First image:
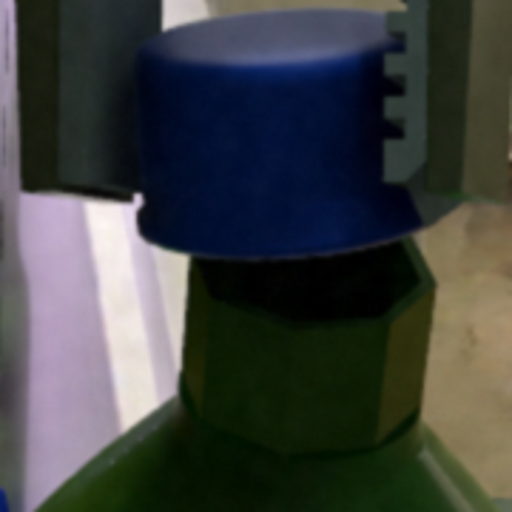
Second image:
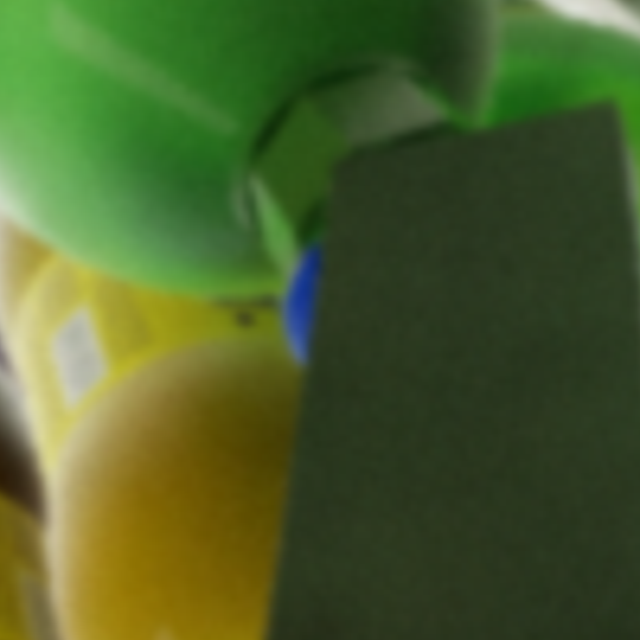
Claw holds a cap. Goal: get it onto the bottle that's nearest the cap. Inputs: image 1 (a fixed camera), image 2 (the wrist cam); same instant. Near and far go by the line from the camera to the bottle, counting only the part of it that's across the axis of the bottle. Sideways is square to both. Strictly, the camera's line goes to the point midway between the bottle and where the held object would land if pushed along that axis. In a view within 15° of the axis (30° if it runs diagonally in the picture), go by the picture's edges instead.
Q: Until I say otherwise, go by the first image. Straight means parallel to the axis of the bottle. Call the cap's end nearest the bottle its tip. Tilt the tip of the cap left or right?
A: Left

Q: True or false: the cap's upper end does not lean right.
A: true

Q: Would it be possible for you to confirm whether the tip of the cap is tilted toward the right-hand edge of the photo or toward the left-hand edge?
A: It is tilted toward the right-hand edge.

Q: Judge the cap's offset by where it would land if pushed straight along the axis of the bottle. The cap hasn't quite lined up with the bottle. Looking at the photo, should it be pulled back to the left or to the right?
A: It should be pulled back to the right.

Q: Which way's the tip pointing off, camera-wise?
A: Toward the camera.

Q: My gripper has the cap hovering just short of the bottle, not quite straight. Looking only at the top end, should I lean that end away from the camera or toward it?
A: Toward the camera.
